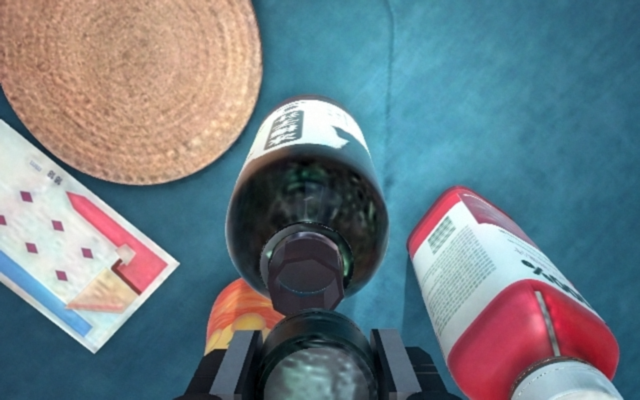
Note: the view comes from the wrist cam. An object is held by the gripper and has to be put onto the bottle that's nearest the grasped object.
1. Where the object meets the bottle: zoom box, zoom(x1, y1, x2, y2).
zoom(180, 140, 440, 400)
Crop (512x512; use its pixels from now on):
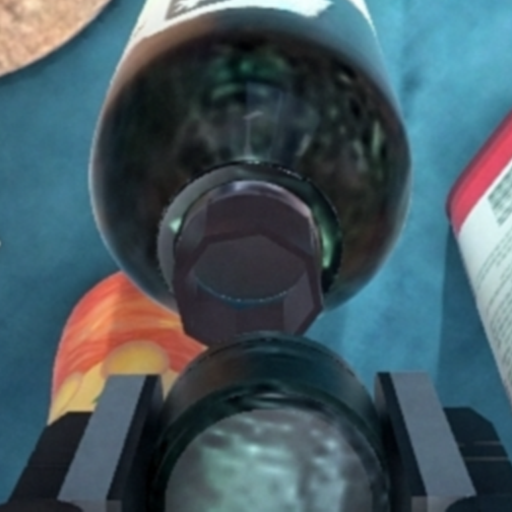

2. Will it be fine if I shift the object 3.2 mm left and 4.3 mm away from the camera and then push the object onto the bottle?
No. That move goes the wrong way. Swing the object's rear end 9 degrees away from the camera, pivoting on its leading end. Move the object 3.2 mm left and 4.3 mm toward the camera. Then push it straight on.
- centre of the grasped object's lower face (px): (268, 435)
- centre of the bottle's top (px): (247, 295)
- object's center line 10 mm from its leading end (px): (268, 471)
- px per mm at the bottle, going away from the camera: 5.7
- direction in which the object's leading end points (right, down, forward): [-0.01, -0.16, 0.99]
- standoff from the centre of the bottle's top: 31.2 mm
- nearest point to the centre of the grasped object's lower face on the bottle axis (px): (244, 407)
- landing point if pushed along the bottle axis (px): (267, 320)
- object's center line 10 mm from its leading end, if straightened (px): (268, 483)
